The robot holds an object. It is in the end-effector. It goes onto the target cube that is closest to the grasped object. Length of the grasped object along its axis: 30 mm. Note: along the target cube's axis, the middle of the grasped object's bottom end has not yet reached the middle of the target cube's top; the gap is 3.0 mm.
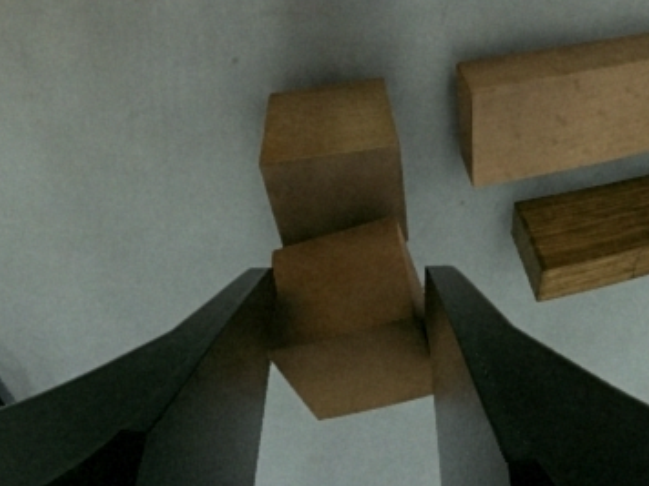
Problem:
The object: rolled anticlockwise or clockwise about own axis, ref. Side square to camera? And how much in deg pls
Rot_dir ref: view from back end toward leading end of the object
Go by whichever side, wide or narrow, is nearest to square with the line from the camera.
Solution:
anticlockwise, 15°

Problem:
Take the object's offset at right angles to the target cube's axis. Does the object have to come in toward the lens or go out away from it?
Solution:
in

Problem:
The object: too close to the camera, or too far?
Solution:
Too far

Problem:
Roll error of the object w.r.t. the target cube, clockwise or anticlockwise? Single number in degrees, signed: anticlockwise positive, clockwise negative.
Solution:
+11

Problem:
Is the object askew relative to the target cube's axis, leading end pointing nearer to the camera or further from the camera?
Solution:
further

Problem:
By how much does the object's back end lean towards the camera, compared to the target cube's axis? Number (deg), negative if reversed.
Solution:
+4

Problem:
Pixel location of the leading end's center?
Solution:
(352, 274)

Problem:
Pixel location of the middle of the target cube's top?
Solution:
(338, 207)

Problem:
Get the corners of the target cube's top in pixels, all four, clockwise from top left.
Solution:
(256, 163), (401, 143), (410, 244), (285, 259)
